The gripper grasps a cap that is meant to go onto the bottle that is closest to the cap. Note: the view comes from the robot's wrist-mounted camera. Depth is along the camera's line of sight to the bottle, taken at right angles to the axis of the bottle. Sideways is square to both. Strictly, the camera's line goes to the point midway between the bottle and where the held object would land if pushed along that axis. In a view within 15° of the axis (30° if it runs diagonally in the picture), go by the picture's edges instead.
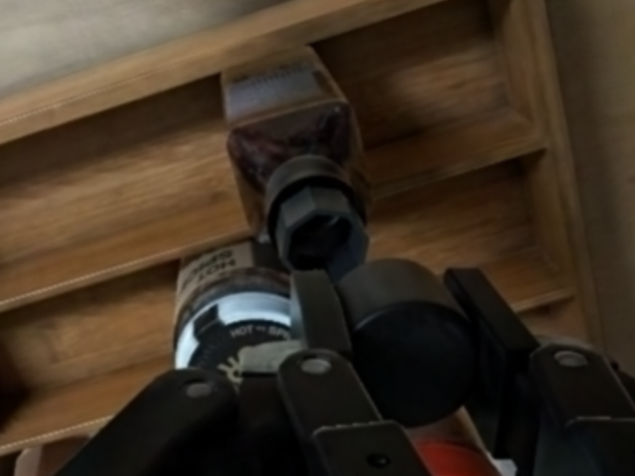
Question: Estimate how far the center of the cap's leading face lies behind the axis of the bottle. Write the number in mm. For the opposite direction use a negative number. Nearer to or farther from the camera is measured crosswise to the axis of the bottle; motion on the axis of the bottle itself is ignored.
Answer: +3.2

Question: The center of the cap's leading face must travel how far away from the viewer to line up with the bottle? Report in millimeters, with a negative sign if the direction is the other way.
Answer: -3.2

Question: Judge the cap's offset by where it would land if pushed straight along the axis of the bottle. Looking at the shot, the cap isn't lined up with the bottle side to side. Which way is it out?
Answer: Right
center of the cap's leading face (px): (386, 315)
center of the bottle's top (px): (325, 249)
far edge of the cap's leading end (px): (405, 366)
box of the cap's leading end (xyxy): [323, 257, 450, 370]
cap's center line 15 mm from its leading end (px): (403, 353)
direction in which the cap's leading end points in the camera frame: [-0.01, -0.38, 0.93]
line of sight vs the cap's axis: 31°
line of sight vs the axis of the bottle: 25°
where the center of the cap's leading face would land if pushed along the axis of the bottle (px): (359, 250)
